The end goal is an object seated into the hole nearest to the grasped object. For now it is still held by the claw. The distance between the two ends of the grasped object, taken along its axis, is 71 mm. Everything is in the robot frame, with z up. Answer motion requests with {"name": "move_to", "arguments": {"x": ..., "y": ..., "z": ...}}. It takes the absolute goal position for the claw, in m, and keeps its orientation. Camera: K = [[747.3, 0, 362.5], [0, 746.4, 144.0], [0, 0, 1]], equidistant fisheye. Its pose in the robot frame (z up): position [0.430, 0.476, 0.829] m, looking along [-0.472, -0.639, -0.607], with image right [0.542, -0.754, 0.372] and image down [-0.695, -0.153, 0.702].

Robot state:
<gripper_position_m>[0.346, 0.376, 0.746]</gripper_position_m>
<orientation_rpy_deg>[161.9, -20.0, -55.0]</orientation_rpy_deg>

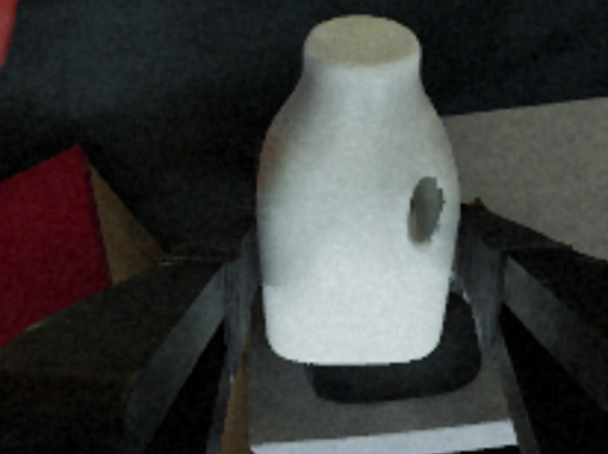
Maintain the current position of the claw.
{"name": "move_to", "arguments": {"x": 0.346, "y": 0.376, "z": 0.746}}

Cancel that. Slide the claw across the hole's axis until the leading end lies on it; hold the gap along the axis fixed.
{"name": "move_to", "arguments": {"x": 0.351, "y": 0.371, "z": 0.749}}
